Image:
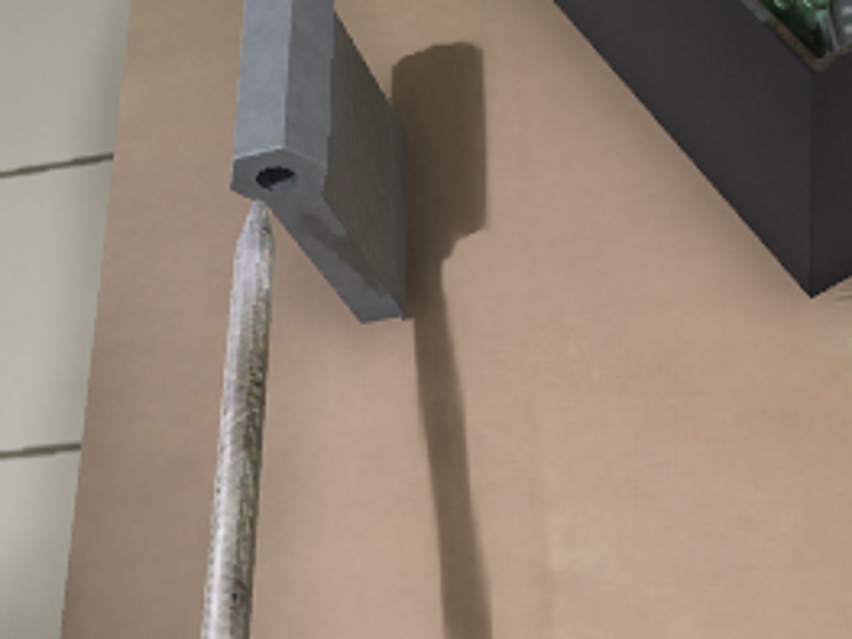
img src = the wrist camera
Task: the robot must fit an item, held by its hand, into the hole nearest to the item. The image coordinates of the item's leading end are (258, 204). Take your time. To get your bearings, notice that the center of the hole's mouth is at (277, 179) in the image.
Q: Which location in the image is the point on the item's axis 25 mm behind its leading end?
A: (248, 340)
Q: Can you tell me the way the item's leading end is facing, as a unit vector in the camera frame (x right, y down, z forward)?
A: [0.06, -0.77, 0.64]
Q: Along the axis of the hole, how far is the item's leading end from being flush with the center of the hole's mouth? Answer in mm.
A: 4 mm
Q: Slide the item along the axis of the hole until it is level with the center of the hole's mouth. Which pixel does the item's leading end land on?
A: (260, 179)
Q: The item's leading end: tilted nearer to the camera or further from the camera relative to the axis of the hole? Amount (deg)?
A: 9° further
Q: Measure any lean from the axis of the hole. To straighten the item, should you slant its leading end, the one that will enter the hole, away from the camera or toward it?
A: toward
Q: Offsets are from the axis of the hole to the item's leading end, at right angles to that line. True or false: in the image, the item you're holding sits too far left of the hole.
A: True
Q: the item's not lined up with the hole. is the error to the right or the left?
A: to the left
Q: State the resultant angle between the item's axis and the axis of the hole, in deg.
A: 9
